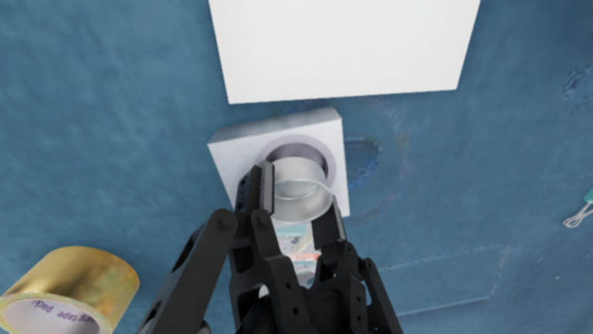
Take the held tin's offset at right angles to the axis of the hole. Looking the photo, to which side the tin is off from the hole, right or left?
Left
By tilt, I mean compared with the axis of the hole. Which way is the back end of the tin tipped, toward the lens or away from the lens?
Away from the lens
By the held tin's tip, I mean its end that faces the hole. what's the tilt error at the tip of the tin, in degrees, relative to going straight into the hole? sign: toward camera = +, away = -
+18°
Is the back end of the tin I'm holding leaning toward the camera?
No.
